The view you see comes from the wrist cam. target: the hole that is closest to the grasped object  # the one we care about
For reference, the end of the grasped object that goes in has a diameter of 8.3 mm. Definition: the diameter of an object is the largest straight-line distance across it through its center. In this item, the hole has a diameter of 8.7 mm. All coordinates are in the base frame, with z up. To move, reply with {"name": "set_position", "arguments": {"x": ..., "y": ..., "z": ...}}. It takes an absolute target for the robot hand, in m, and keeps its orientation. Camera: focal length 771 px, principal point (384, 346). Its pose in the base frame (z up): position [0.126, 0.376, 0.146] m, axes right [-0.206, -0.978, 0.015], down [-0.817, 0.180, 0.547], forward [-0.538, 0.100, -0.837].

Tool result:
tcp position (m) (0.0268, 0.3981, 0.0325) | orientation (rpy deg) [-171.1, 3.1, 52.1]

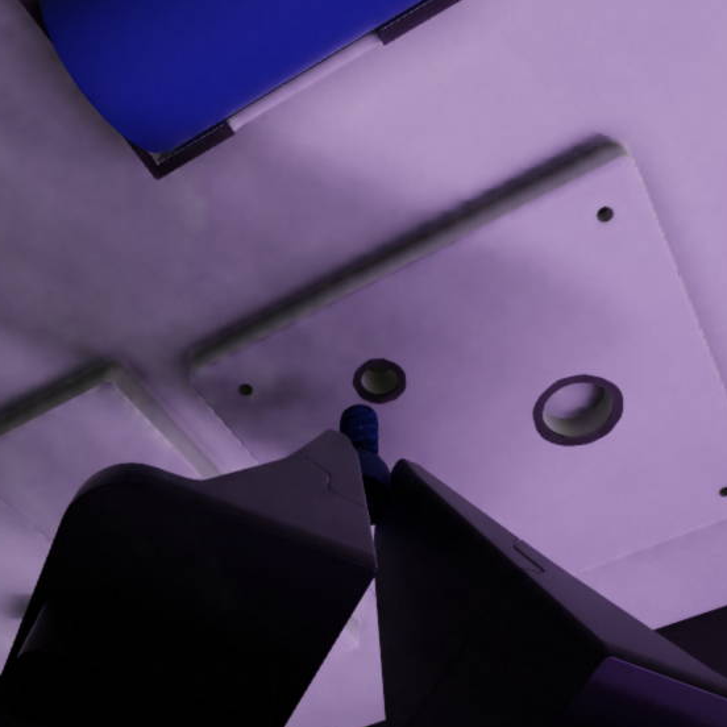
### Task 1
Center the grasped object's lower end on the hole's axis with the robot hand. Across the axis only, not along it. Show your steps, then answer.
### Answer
Now at (0.0268, 0.3981, 0.0325)
Move by (-0.0016, -0.0044, 0.0000)
x: 0.0268 - 0.0016 = 0.0252
y: 0.3981 - 0.0044 = 0.3937
z: 0.0325 + 0.0000 = 0.0325
Answer: {"name": "set_position", "arguments": {"x": 0.0252, "y": 0.3937, "z": 0.0325}}
